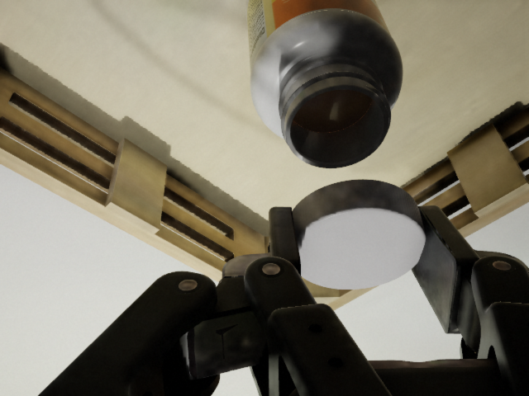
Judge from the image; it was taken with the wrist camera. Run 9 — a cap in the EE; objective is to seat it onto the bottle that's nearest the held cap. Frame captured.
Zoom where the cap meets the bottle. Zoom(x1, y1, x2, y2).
zoom(130, 10, 450, 330)
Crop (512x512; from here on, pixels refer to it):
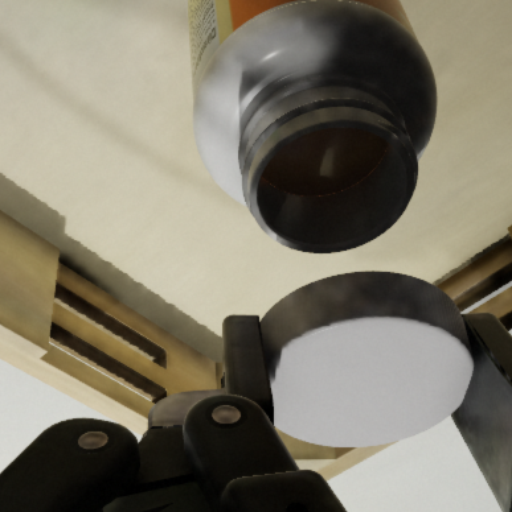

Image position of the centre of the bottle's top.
(332, 192)

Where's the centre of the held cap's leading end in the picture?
(356, 343)

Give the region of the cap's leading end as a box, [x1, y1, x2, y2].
[251, 270, 463, 404]

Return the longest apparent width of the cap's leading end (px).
213

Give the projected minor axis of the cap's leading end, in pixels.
132

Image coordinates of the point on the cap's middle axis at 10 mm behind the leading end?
(363, 385)

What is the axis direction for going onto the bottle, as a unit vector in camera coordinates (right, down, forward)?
[-0.05, -0.70, 0.72]

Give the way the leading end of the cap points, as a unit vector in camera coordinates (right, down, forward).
[-0.02, -0.74, 0.67]

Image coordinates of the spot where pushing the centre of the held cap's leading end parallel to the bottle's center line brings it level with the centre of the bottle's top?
(331, 234)

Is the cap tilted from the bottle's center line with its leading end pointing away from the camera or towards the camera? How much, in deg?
3 deg towards

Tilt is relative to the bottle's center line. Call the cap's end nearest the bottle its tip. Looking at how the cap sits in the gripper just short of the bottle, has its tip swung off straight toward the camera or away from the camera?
Its tip has swung 3° toward the camera.

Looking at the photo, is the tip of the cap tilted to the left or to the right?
To the right.

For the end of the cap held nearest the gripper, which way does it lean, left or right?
left

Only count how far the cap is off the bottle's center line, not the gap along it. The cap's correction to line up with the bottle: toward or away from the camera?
Toward

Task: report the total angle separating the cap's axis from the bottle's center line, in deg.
4
